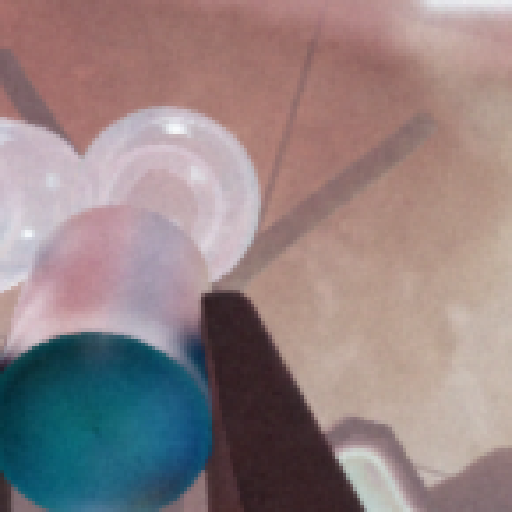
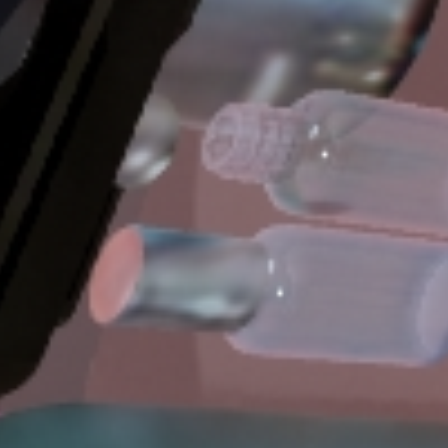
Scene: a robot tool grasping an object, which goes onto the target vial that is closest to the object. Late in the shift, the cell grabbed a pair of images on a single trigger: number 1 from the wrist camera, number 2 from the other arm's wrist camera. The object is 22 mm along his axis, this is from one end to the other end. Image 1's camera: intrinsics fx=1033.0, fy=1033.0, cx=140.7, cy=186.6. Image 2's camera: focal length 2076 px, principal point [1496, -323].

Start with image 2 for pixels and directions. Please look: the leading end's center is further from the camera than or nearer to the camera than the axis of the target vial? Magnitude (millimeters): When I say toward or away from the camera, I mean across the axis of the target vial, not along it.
Nearer, 6.4 mm
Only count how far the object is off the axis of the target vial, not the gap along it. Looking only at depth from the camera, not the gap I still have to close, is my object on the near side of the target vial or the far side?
It's on the near side.
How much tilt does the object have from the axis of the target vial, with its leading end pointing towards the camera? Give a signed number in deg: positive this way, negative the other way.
-20
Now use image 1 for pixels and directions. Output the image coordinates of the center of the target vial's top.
[158, 209]
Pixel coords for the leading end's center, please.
[119, 289]
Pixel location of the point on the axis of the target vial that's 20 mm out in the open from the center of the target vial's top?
[148, 221]
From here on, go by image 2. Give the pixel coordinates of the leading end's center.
[137, 141]
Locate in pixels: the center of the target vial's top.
[221, 137]
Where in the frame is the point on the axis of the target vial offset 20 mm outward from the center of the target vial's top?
[106, 119]
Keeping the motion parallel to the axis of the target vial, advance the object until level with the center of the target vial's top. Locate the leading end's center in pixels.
[234, 156]
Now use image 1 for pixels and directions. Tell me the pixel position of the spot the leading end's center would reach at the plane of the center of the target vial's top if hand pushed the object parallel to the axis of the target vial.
[132, 268]
